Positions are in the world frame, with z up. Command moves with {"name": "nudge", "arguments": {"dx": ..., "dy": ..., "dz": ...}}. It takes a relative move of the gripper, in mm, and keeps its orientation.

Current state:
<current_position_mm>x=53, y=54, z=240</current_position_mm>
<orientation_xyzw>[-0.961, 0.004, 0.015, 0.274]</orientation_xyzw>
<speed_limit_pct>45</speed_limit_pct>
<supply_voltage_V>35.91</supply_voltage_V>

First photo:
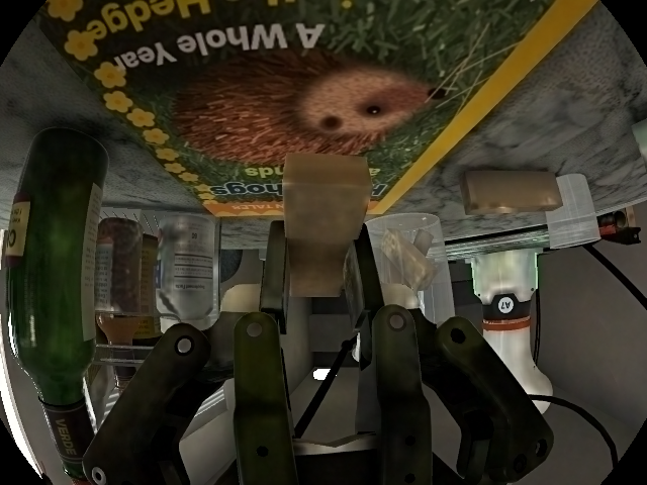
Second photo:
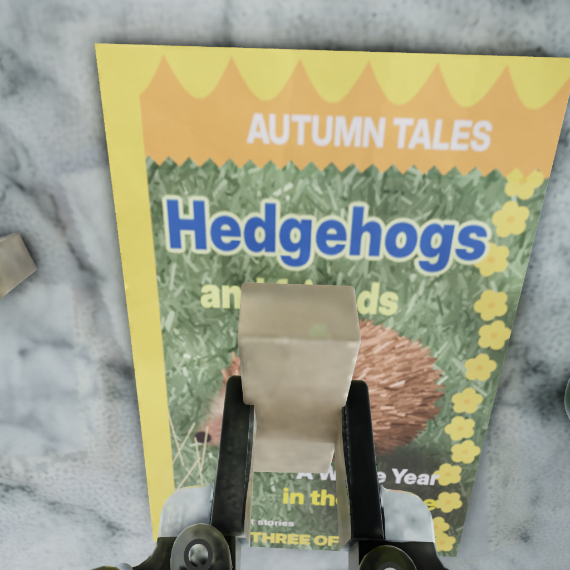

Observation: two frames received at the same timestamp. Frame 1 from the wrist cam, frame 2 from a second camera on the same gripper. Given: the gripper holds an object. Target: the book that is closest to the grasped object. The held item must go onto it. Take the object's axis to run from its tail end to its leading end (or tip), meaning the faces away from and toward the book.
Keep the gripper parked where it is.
{"name": "nudge", "arguments": {"dx": 0, "dy": 0, "dz": 0}}
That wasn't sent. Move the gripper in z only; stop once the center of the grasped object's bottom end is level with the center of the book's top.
{"name": "nudge", "arguments": {"dx": 0, "dy": 0, "dz": -30}}
